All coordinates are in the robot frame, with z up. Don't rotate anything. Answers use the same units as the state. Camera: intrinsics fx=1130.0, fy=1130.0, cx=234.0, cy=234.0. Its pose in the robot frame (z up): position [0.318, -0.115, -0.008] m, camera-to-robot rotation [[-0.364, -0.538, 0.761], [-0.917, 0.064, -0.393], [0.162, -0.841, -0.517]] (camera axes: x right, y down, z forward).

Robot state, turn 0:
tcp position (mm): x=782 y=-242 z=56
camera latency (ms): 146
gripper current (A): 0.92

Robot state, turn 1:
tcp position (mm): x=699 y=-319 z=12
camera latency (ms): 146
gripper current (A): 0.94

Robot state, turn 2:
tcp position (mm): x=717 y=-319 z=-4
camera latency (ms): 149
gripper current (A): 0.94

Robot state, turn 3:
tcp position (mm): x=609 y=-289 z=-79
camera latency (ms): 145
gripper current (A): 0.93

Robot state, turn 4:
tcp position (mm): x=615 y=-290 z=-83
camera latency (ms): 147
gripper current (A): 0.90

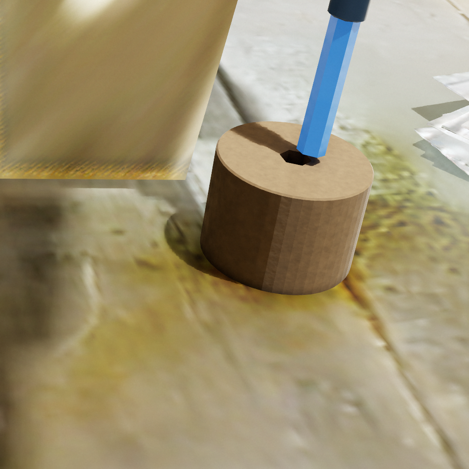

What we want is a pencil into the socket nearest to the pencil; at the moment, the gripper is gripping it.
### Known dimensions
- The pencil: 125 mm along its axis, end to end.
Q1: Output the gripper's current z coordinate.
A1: -83 mm

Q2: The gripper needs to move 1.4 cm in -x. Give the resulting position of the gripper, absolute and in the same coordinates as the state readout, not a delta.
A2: x=601 y=-290 z=-83

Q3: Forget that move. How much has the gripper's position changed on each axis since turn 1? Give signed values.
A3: x=-84 y=29 z=-95

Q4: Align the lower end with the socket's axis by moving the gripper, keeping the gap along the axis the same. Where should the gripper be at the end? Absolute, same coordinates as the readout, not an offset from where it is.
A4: x=617 y=-286 z=-83
